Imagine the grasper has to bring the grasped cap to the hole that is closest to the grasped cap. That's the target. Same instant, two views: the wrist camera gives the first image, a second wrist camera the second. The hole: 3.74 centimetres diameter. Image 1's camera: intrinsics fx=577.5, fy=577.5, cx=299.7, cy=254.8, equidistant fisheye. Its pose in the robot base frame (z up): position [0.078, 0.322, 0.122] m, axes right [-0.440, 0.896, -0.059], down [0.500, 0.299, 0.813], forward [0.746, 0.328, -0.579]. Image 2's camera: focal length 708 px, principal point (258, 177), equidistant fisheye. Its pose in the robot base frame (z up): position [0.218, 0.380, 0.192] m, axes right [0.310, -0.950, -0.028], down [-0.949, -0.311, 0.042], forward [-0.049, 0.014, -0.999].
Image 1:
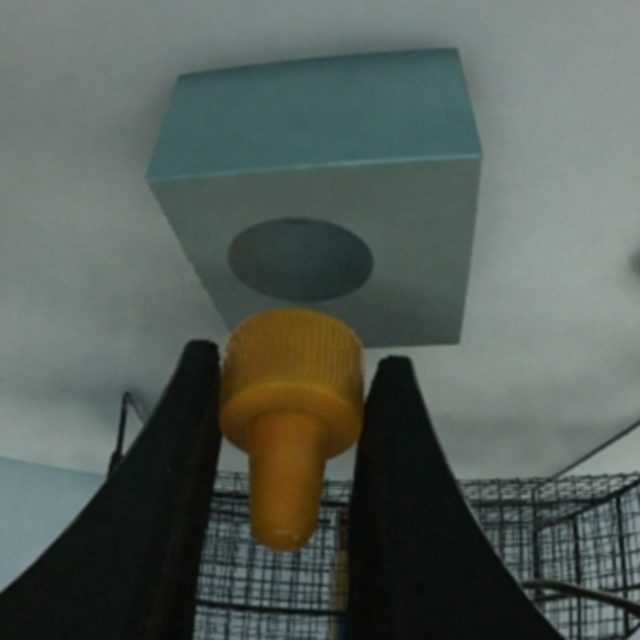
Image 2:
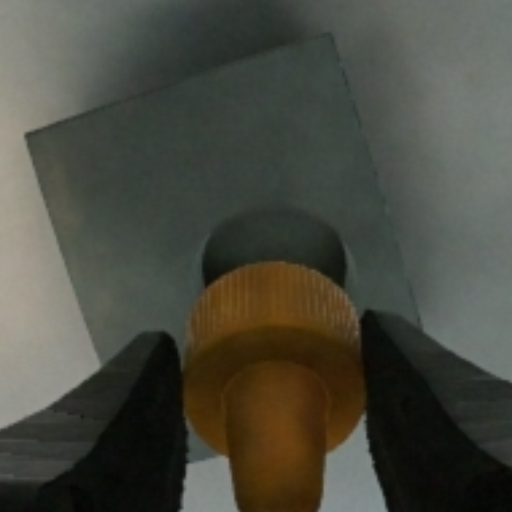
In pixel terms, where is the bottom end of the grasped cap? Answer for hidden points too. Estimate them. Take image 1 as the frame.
(294, 356)
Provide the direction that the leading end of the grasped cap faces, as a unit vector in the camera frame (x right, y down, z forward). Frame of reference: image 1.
[0.05, -0.62, 0.78]
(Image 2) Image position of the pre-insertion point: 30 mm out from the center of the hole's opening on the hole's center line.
(272, 322)
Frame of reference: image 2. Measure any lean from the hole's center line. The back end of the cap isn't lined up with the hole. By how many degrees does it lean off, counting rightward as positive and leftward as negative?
+2°
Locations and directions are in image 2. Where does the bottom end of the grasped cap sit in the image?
(272, 337)
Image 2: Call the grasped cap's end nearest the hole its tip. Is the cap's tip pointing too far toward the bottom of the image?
No
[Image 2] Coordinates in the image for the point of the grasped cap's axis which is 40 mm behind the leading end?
(278, 489)
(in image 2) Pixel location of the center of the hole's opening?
(273, 289)
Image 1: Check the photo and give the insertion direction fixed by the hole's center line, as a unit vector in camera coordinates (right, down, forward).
[0.06, -0.81, 0.58]
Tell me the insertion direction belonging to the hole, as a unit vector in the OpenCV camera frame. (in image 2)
[0.03, -0.04, 1.00]
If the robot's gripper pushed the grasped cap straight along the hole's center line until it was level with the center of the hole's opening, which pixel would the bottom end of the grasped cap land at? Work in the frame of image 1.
(301, 256)
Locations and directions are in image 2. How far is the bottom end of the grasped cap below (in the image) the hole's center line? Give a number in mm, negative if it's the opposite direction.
3.5
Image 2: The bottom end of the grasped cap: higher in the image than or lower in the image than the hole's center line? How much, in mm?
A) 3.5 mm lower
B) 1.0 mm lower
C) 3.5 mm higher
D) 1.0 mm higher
A
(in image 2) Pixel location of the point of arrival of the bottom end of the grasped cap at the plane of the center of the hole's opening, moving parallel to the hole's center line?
(274, 304)
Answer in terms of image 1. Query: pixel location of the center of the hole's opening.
(300, 264)
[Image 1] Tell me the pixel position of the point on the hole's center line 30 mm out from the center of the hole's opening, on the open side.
(292, 372)
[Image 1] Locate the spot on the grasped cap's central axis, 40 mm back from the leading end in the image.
(283, 519)
